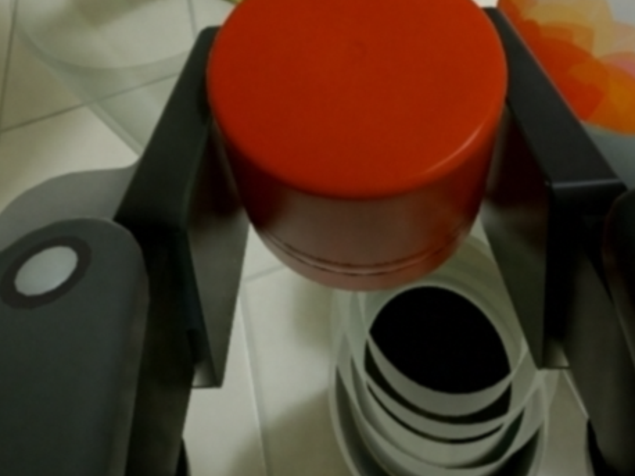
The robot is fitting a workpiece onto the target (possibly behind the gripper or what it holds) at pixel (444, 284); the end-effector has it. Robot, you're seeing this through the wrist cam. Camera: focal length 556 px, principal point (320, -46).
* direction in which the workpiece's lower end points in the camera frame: [0.08, 0.75, 0.66]
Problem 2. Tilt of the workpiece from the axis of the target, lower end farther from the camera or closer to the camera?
closer
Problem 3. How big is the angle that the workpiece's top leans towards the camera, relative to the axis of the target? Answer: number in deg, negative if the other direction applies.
-4
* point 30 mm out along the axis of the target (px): (454, 181)
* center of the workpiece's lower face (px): (359, 158)
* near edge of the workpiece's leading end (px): (363, 293)
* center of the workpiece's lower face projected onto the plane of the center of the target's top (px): (362, 177)
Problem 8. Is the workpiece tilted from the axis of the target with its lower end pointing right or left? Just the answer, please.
left
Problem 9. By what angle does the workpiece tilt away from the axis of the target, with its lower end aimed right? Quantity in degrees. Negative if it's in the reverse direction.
-3
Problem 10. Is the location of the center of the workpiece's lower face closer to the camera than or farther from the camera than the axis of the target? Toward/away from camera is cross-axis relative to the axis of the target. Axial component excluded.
farther
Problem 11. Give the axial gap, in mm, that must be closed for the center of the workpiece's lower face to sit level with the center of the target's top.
Unclear when looking along the axis: probably 0 to 10 mm. A look from the side would help.
